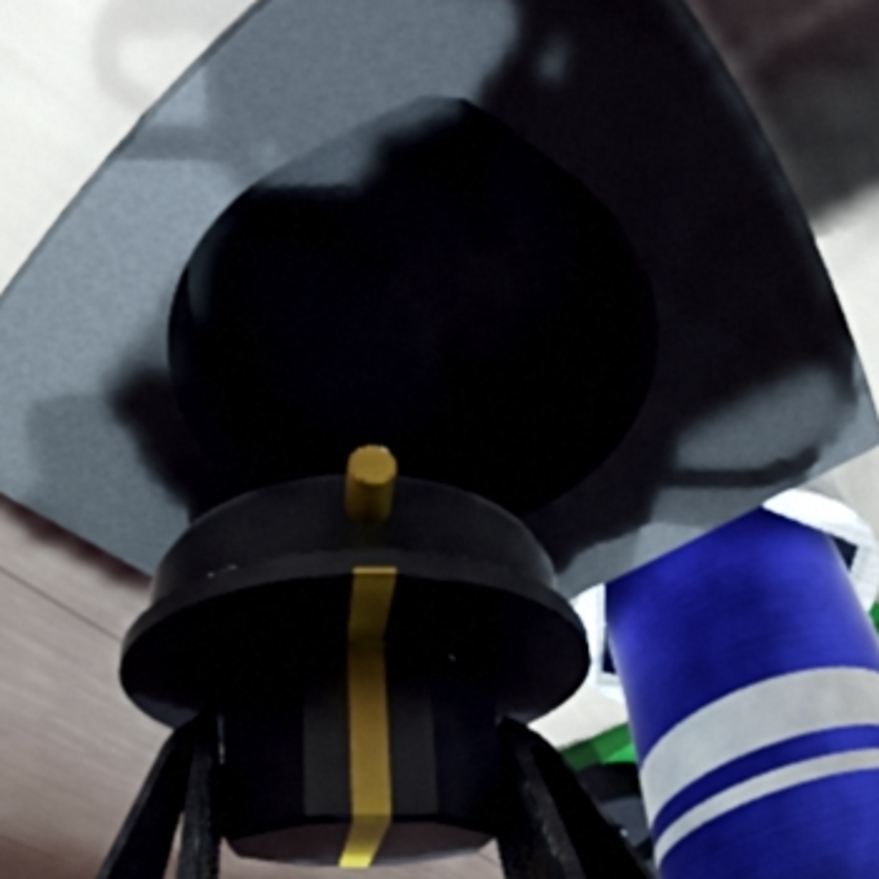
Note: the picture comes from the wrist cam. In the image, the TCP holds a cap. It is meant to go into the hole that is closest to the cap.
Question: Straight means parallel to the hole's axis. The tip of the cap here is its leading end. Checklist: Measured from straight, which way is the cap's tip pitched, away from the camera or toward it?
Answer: The tip is pitched 12° toward the camera.
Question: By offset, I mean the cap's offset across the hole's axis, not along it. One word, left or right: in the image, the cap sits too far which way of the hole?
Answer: left
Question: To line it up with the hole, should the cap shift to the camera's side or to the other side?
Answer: the camera's side
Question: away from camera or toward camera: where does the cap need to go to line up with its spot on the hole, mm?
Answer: toward camera, 32 mm
